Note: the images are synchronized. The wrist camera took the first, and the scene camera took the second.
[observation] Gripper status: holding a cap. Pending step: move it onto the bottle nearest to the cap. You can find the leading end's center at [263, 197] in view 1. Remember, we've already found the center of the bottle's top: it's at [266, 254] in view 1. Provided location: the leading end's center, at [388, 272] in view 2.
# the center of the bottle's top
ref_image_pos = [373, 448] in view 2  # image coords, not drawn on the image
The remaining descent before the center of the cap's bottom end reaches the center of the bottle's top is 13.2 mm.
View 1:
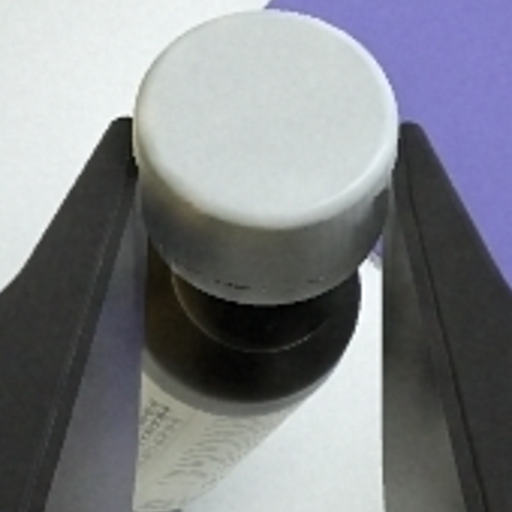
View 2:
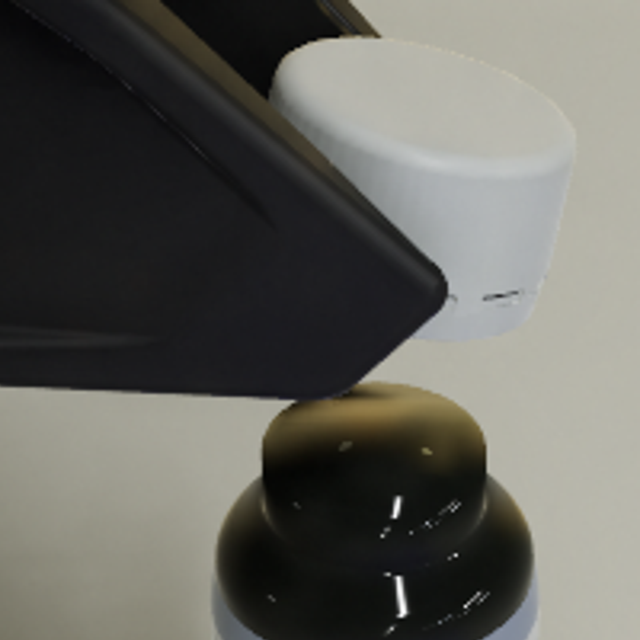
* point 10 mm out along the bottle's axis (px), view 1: [292, 220]
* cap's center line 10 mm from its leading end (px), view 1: [265, 134]
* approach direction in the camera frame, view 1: [-0.19, 0.35, 0.92]
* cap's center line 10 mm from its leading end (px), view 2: [420, 143]
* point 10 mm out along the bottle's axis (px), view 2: [372, 335]
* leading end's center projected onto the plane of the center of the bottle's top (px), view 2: [389, 421]
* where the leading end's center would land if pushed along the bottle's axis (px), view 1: [231, 244]
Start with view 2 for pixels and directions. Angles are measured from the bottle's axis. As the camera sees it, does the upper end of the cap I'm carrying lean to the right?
Yes
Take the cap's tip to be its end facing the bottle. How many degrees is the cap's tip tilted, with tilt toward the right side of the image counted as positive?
-13°
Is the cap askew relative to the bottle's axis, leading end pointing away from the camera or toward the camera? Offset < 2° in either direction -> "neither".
toward
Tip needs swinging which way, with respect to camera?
Away from the camera.
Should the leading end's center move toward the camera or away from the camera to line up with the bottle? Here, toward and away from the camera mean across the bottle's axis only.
toward
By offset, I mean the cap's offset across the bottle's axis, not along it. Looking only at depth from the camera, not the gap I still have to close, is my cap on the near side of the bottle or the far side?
It's on the far side.
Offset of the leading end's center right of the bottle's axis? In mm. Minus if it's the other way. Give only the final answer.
1.2
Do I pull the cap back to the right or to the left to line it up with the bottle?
left
